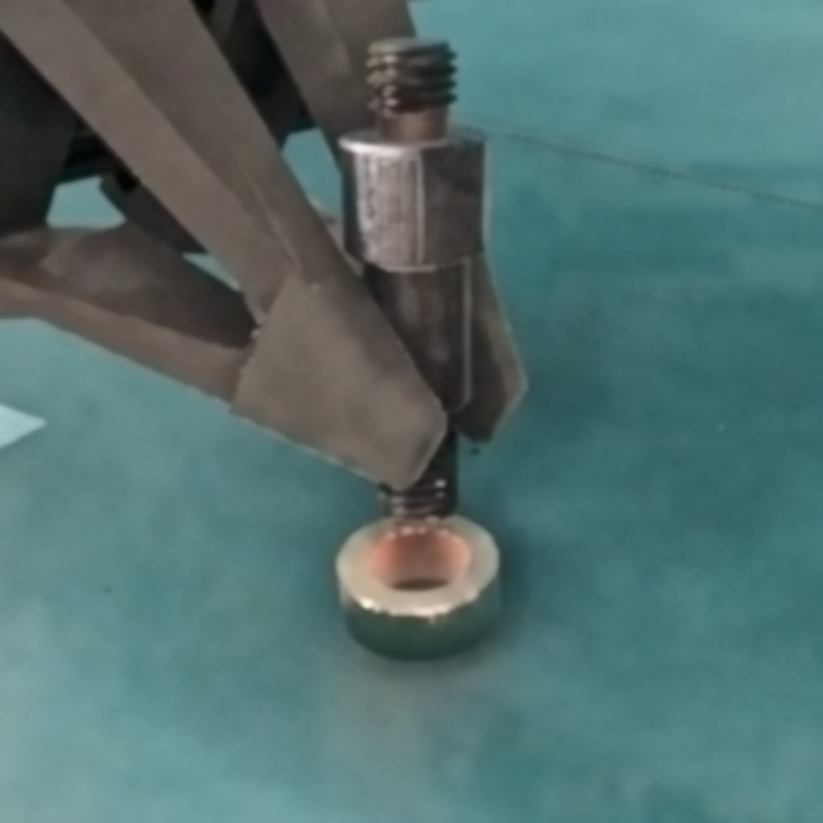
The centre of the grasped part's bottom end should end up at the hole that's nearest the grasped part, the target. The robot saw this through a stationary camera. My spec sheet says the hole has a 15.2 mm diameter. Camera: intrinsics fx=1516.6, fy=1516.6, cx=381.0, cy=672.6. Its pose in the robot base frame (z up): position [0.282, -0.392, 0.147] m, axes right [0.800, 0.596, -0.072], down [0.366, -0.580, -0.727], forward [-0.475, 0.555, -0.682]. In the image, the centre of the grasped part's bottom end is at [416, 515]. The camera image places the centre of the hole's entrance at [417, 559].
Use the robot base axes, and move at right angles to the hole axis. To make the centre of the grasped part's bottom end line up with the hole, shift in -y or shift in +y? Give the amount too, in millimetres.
-y, 0.3 mm
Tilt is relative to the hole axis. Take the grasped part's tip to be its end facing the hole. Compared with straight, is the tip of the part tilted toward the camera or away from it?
The tip is tilted 14° toward the camera.
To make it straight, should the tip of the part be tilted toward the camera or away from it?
The tip should be tilted 14° away from the camera.
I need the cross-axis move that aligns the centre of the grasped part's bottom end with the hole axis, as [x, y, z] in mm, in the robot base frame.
[-0.2, -0.3, 0.0]
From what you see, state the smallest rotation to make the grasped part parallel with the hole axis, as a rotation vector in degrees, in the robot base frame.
[13, 6, 0]
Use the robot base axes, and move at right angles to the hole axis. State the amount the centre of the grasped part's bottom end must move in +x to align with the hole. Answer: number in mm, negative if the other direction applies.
-0.2
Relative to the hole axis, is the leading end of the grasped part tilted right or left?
left
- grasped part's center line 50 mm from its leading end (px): [412, 173]
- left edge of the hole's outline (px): [368, 563]
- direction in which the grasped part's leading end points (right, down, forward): [0.02, 0.87, 0.48]
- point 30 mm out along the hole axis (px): [405, 394]
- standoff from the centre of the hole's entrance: 8.4 mm
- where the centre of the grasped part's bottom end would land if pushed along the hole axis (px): [419, 559]
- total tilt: 14°
